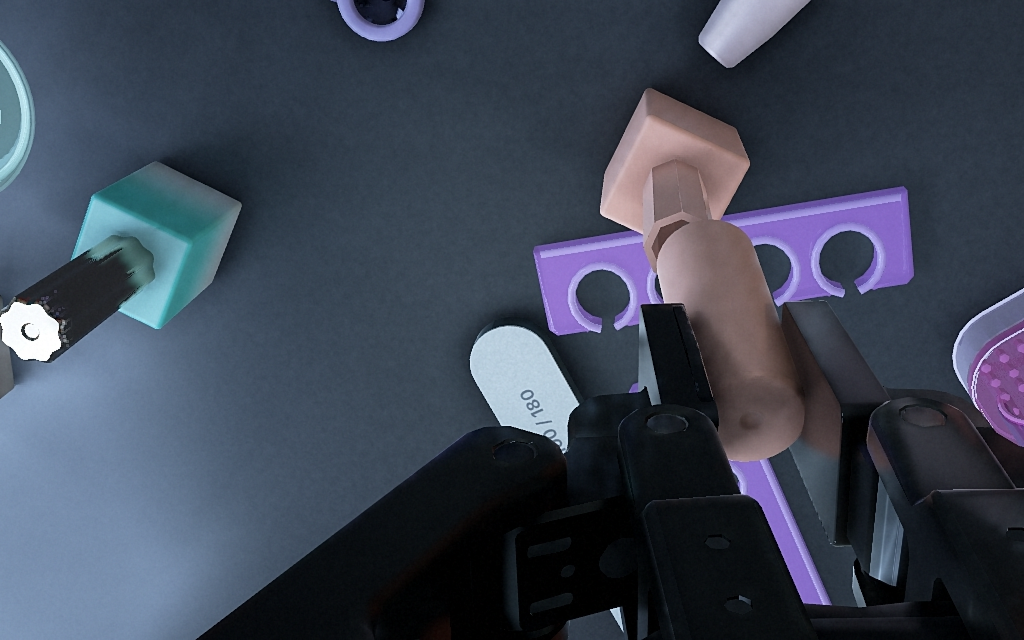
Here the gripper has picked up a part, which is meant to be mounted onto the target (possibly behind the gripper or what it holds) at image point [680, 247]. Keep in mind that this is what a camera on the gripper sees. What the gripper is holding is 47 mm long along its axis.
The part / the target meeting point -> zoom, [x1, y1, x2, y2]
[590, 170, 830, 410]
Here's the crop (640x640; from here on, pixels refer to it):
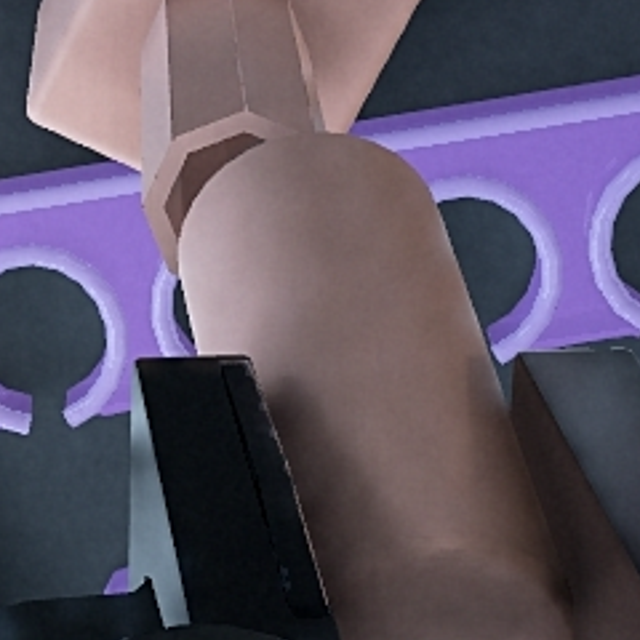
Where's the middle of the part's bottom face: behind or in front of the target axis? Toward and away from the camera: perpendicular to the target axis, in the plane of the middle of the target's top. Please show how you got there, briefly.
Leading end at (309, 249), target at (241, 206)
Gap along the axis ≈ 3.7 mm
Pushed straight on, it lands at (306, 232)
Its miss has a component of 35.2 px away from the viewer
Scale that way ≈ 13.68 px/mm
Offset = 35.2 / 13.68 = 2.6 mm
Final answer: Behind
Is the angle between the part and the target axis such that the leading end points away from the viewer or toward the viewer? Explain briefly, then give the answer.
Leading end at (309, 249)
30 mm back along its center line: (380, 495)
If it were straight, that would be at (338, 408)
The difference has a component of 95.8 px away from the viewer
At about 15.6 px/mm, that's 95.8 / 15.6 = 6.1 mm
Its back end leans asin(6.1 / 30) = 12° that way, so its leading end points toward the viewer
Final answer: Toward
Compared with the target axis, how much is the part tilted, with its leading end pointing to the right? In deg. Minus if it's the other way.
-3
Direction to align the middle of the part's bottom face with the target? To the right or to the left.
Left
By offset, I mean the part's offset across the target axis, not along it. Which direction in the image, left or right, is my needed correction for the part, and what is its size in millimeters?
Left, 4.1 mm
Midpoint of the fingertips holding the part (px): (375, 504)
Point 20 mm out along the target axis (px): (252, 301)
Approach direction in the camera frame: [0.11, -0.36, 0.93]
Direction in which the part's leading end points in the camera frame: [0.01, -0.53, 0.85]
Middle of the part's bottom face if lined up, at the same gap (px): (243, 223)
